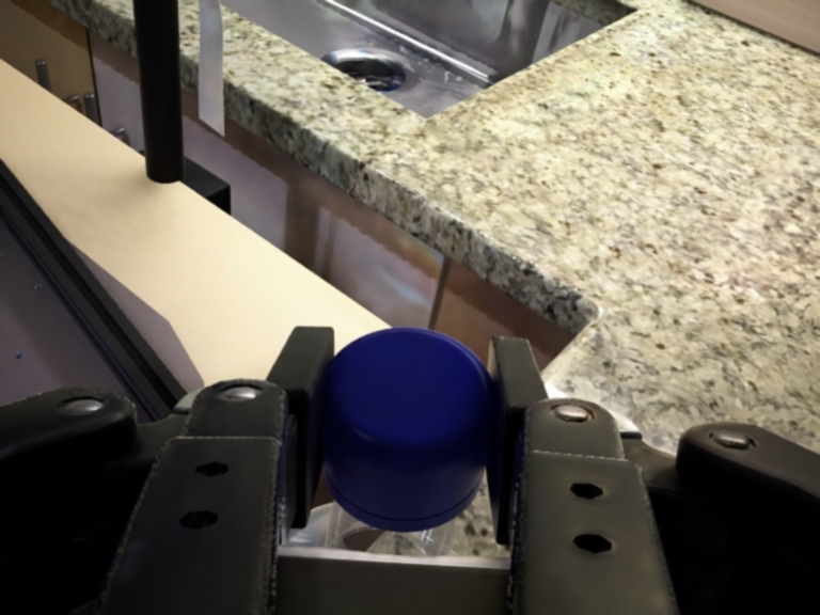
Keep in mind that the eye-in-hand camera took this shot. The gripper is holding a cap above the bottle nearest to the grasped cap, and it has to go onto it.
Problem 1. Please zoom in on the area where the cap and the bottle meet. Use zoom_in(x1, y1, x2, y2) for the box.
zoom_in(280, 315, 580, 615)
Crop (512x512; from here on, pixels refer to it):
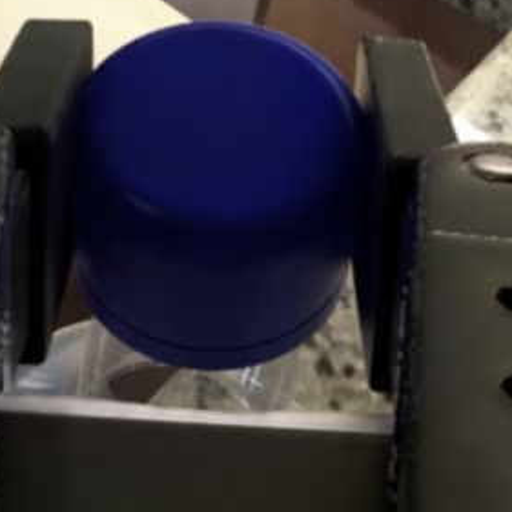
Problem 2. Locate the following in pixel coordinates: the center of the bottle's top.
(193, 353)
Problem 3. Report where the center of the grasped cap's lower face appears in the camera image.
(211, 249)
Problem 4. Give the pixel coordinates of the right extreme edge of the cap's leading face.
(347, 275)
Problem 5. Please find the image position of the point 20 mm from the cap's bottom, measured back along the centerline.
(218, 129)
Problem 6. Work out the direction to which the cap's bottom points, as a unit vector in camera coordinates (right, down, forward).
[-0.04, 0.72, 0.69]
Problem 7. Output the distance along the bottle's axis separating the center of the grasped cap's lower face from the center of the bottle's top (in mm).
17.2 mm
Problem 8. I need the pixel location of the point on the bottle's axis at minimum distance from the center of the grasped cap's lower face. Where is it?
(214, 269)
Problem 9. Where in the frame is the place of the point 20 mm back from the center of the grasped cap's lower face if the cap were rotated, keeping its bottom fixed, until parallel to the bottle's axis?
(239, 131)
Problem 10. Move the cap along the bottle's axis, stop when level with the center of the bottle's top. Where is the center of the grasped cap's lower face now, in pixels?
(190, 333)
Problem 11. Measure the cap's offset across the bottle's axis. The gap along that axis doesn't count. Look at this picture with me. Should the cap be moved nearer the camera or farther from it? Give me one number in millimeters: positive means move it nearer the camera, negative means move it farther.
+2.4 mm
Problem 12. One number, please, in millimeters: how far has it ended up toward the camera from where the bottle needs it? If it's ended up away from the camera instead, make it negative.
-2.4 mm
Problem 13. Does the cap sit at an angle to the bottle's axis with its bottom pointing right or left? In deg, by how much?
right, 6 degrees
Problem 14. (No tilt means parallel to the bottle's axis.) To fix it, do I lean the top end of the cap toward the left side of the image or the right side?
Right side
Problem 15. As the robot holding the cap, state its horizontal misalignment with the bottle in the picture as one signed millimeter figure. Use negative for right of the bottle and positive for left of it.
+0.8 mm
